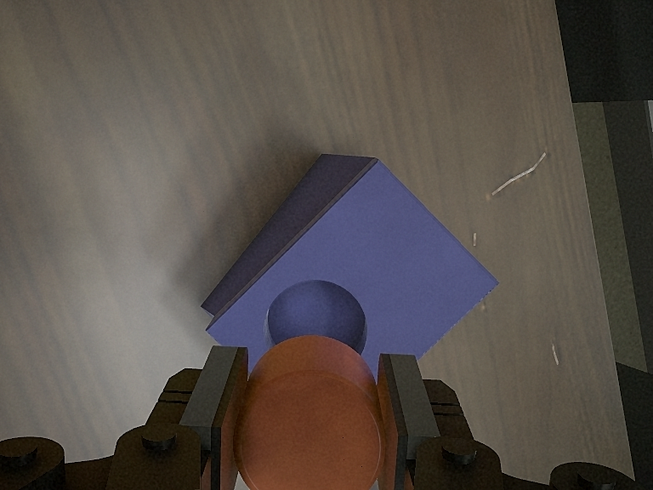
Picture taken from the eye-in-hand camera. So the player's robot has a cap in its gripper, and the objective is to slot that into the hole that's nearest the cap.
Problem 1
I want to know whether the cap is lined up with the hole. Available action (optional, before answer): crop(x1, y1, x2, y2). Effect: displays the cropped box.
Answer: crop(110, 110, 490, 490)
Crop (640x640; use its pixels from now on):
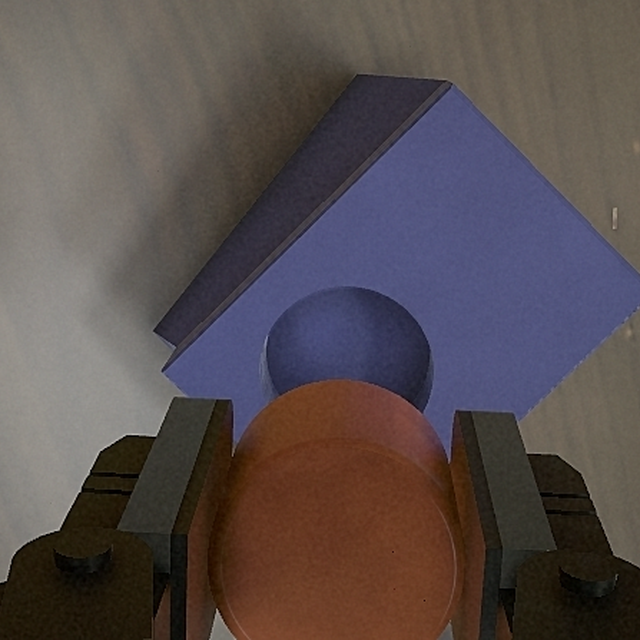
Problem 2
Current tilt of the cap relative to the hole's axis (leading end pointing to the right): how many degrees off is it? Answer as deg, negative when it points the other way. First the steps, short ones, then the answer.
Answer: Leading end at (340, 487)
20 mm back along its center line: (337, 551)
If it were straight, that would be at (335, 549)
The difference has a component of 1.7 px to the right
At about 9.31 px/mm, that's 1.7 / 9.31 = 0.2 mm
Its tail end leans asin(0.2 / 20) = 1° that way, so its leading end points to the left
Answer: -1
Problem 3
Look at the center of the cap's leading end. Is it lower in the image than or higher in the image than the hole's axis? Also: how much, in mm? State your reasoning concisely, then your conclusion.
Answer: Leading end at (340, 487), hole at (346, 372)
Gap along the axis ≈ 84.4 mm
Pushed straight in, it lands at (351, 337)
Its miss has a component of 35.0 px toward the top of the picture
Scale that way ≈ 5.23 px/mm
Offset = 35.0 / 5.23 = 6.7 mm
Answer: 6.7 mm higher
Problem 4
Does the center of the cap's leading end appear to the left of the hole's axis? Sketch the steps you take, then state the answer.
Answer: Leading end at (340, 487), hole at (346, 372)
Gap along the axis ≈ 84.4 mm
Pushed straight in, it lands at (351, 337)
Its miss has a component of 5.1 px to the right
Scale that way ≈ 5.35 px/mm
Offset = 5.1 / 5.35 = 1.0 mm
Answer: no
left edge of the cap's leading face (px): (228, 487)
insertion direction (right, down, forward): [0.01, -0.14, 0.99]
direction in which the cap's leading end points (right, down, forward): [0.00, -0.15, 0.99]
